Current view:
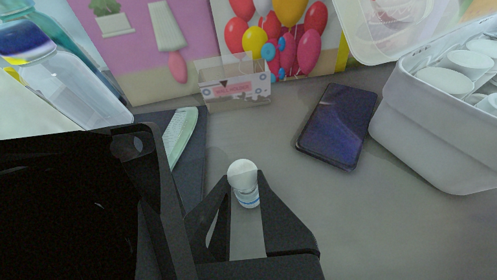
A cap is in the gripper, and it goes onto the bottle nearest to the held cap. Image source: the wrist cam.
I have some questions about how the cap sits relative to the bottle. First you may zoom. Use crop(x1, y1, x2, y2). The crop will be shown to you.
crop(200, 130, 300, 230)
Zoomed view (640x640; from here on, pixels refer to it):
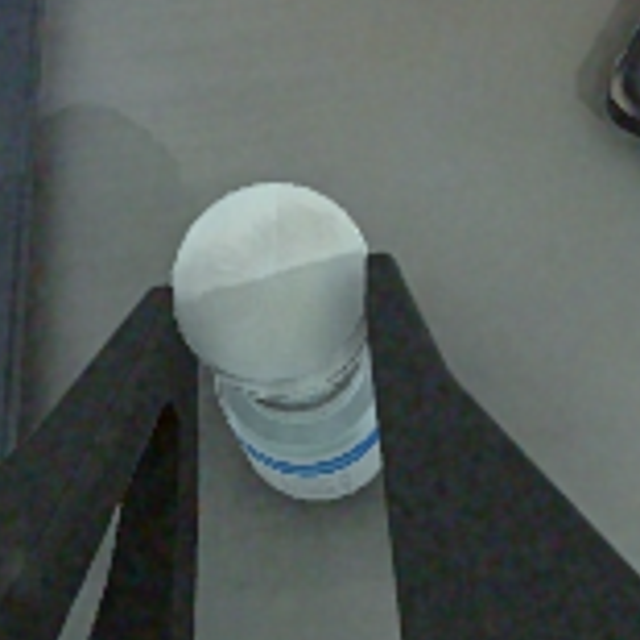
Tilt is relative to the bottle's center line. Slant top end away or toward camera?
away
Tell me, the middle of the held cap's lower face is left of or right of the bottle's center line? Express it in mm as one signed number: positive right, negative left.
0
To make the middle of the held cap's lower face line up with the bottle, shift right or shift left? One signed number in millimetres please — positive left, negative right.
0
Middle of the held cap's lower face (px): (282, 299)
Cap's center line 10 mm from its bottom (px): (271, 281)
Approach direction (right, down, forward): [0.11, 0.58, 0.81]
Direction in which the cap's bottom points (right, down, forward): [0.12, 0.44, 0.89]
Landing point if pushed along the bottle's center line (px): (296, 341)
